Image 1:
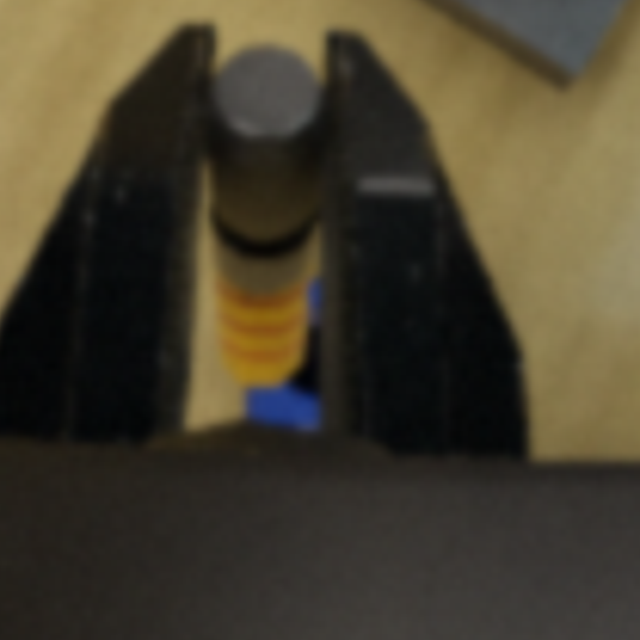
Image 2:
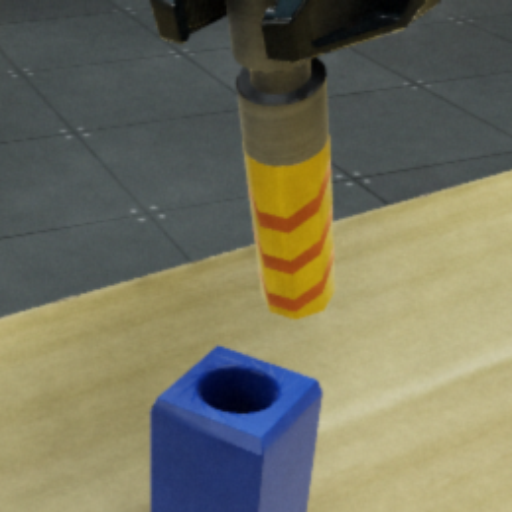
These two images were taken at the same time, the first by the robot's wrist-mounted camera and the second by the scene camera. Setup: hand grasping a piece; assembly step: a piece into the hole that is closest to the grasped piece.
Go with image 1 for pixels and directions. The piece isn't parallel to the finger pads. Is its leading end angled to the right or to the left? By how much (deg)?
right, 1 degree

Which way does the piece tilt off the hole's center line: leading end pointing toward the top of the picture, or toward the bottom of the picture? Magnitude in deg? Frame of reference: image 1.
down, 19 degrees
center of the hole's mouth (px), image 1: [324, 352]
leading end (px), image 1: [261, 347]
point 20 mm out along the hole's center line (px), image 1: [330, 346]
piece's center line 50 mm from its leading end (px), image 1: [264, 170]
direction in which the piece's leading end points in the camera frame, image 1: [-0.07, 0.49, 0.87]
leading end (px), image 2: [298, 293]
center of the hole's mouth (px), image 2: [238, 388]
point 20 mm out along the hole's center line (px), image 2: [244, 292]
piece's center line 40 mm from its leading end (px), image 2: [281, 84]
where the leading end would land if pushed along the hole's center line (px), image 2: [286, 403]
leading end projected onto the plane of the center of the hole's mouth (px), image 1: [260, 353]

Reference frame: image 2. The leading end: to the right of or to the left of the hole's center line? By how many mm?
right, 9.0 mm
